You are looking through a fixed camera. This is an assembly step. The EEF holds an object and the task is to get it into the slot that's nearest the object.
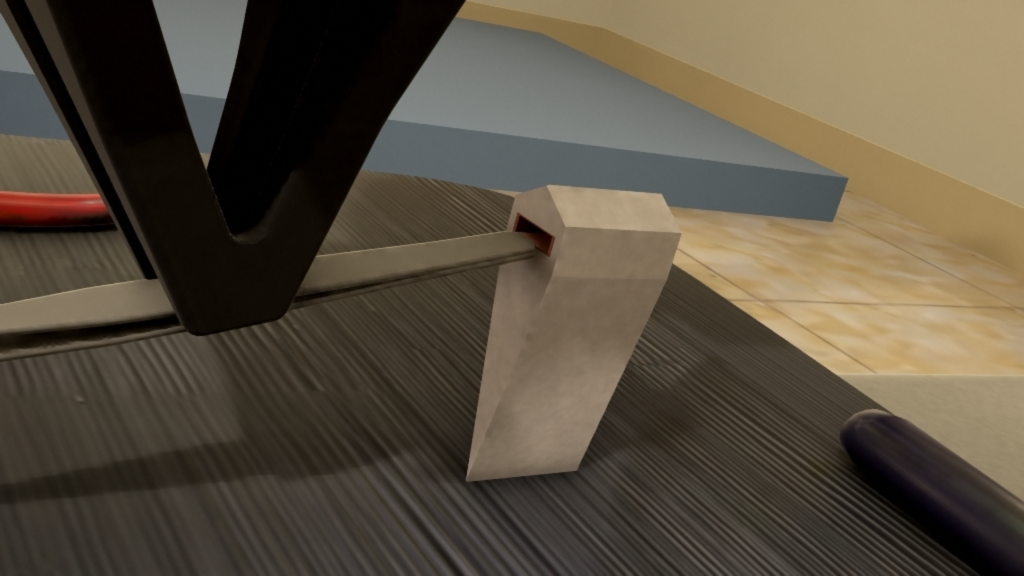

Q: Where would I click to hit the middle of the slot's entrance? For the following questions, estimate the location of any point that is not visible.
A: [533, 234]
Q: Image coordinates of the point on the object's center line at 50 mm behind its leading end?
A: [254, 290]
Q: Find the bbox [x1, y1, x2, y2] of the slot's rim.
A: [515, 215, 552, 254]
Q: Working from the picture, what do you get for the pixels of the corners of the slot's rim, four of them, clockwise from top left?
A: [519, 215], [552, 236], [547, 254], [515, 231]
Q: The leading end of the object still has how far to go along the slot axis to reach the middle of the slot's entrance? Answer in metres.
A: 0.0006 m
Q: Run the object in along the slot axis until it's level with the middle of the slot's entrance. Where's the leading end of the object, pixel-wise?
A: [530, 243]
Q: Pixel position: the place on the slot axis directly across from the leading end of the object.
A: [530, 234]
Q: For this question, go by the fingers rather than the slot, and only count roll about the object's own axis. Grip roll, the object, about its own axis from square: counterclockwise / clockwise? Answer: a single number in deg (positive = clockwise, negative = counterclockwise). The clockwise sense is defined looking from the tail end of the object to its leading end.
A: 0
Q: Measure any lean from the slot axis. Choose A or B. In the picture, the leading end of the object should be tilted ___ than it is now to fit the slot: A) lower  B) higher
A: A
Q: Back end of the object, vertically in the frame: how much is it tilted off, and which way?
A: 10°, down
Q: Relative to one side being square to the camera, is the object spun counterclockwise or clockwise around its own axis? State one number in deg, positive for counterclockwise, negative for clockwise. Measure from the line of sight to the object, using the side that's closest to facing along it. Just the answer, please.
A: -29
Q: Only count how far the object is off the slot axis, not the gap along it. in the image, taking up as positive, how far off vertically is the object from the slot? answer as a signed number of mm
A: -1.6 mm
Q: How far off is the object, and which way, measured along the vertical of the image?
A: 1.6 mm toward the bottom
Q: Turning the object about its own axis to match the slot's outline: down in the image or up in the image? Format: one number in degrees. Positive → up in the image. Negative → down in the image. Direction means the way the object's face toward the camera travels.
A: 1
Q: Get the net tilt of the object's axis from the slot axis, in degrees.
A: 10°
